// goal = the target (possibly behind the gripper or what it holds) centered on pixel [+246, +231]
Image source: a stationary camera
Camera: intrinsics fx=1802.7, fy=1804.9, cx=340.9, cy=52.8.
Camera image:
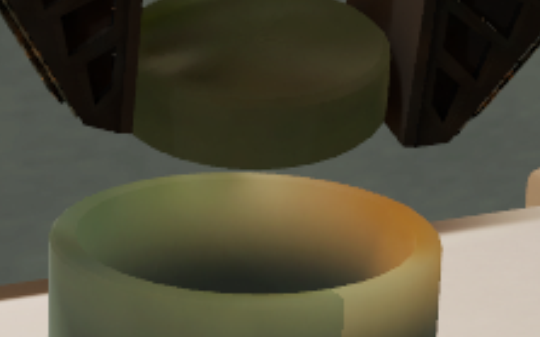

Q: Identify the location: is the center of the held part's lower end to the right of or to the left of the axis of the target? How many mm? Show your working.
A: Bottom at [251, 104], target at [246, 231]
Gap along the axis ≈ 12.8 mm
Pushed straight in, it lands at [246, 230]
Its miss has a component of 0.2 px left
Scale that way ≈ 10.31 px/mm
Offset = 0.2 / 10.31 = 0.0 mm
=> 0.0 mm
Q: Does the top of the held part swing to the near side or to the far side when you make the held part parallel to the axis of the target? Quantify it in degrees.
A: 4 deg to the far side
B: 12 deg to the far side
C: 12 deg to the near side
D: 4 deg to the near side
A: B
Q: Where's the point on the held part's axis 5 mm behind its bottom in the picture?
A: [252, 57]
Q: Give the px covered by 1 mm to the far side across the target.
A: 3.5
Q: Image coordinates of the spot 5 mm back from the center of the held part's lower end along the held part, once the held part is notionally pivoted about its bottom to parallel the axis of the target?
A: [252, 53]
